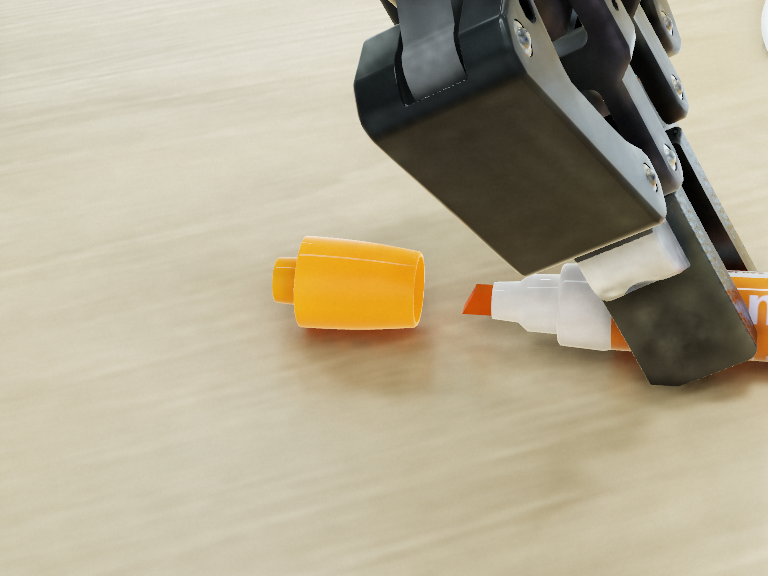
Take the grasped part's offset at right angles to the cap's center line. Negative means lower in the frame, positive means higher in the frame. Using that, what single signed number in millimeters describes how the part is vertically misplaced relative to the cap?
-2 mm
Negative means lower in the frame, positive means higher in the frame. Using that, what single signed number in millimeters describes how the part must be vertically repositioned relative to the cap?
+2 mm
